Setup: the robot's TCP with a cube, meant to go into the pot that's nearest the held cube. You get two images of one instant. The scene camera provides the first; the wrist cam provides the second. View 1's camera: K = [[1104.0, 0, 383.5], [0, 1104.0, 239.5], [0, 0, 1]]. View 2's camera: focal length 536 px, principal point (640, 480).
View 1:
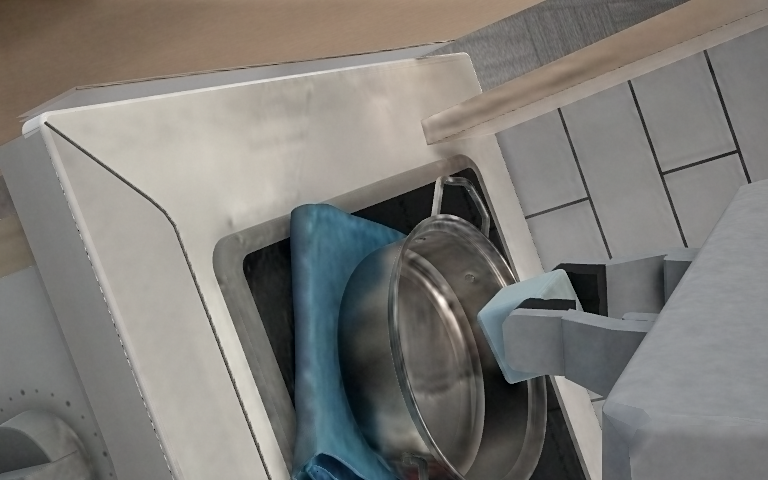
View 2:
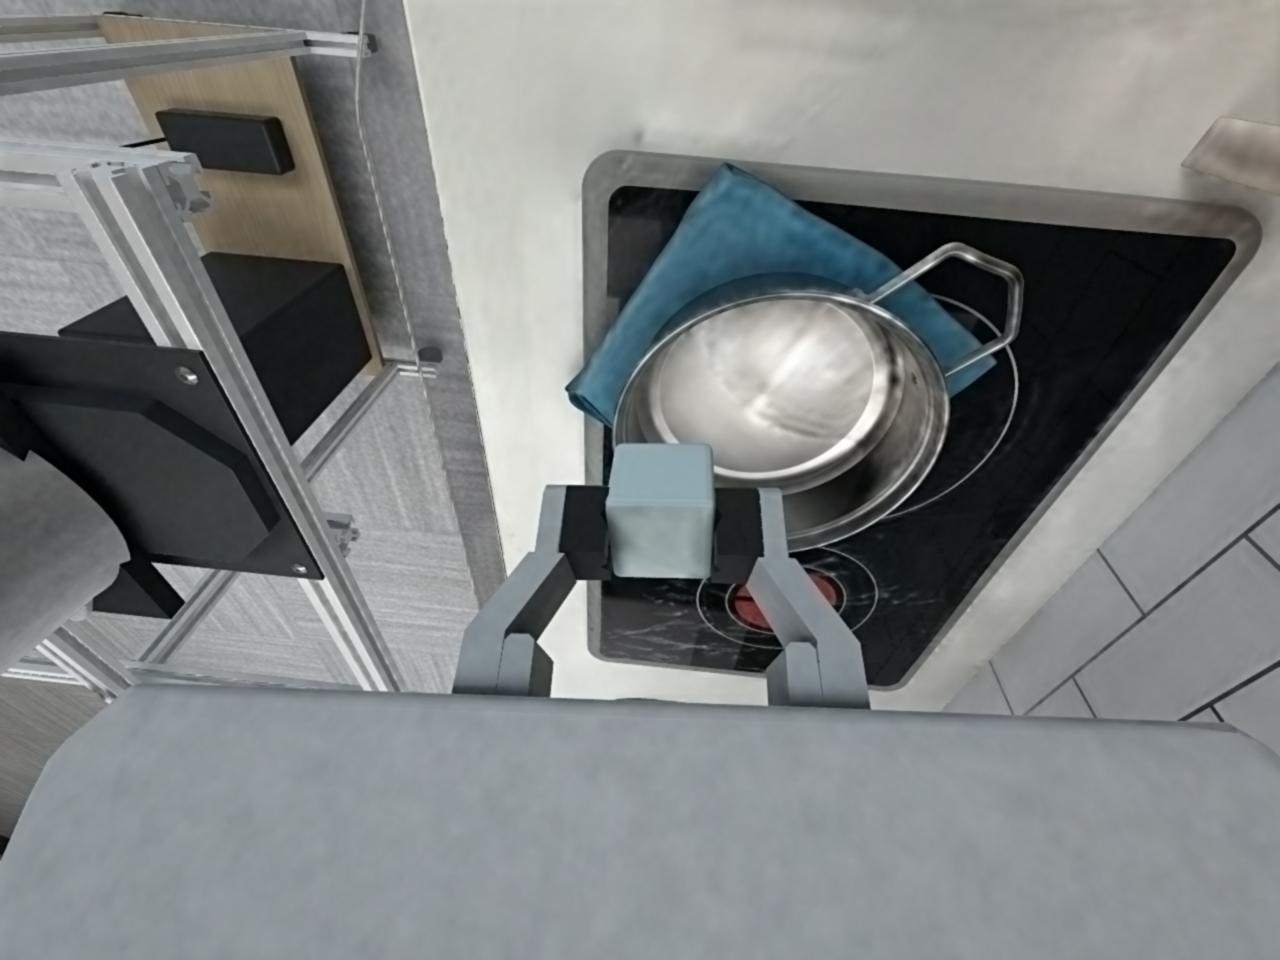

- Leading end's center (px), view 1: (503, 335)
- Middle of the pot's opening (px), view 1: (477, 351)
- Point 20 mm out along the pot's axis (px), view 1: (526, 339)
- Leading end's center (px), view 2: (664, 479)
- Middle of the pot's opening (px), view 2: (771, 448)
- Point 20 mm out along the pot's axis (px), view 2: (778, 492)
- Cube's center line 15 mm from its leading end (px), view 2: (662, 519)
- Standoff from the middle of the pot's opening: 29 mm
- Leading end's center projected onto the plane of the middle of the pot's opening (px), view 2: (669, 413)
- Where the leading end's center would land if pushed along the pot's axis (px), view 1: (425, 355)
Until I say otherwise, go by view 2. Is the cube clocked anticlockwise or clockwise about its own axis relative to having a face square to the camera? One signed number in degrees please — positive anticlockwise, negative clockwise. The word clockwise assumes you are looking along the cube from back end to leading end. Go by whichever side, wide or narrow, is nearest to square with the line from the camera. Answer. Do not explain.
4
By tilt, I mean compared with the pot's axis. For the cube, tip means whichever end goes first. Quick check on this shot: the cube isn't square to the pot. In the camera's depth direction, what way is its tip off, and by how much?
Away from the camera, 2°
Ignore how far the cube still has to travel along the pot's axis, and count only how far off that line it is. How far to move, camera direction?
16 mm away from the camera.
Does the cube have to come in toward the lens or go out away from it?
out
